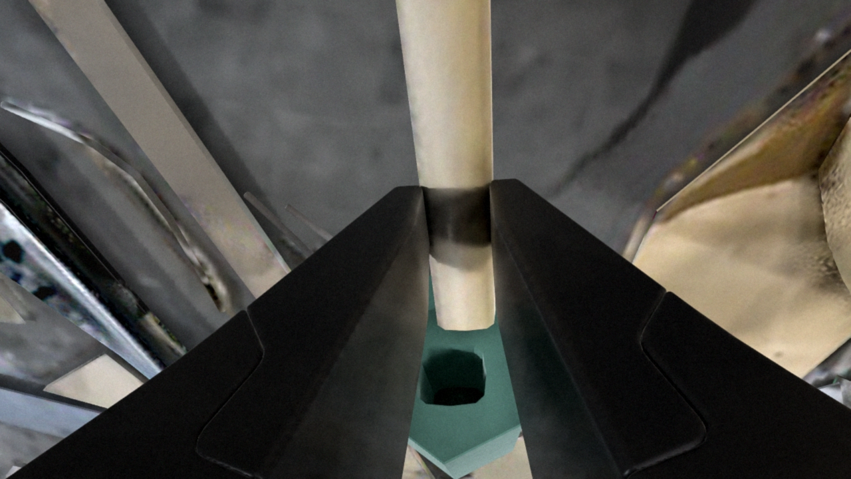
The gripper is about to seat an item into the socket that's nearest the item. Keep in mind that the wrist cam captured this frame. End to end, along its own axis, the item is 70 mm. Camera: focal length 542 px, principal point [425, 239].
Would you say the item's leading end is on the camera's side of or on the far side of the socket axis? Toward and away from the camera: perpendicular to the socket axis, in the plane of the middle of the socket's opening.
Far side

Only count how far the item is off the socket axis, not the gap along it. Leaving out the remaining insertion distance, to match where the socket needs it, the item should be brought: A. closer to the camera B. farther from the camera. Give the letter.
A

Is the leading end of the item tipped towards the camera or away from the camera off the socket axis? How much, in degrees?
Towards, 20 degrees

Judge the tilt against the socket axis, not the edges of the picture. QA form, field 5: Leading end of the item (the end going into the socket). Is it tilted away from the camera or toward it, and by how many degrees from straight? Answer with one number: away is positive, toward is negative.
-20°

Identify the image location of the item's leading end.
[465, 315]

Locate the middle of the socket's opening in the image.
[450, 374]

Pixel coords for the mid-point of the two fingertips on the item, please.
[463, 201]

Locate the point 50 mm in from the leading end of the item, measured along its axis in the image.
[446, 50]

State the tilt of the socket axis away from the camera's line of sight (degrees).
14 degrees

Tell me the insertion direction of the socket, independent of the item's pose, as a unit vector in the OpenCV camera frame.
[0.10, 0.46, 0.88]

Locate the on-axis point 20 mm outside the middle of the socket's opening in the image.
[442, 343]
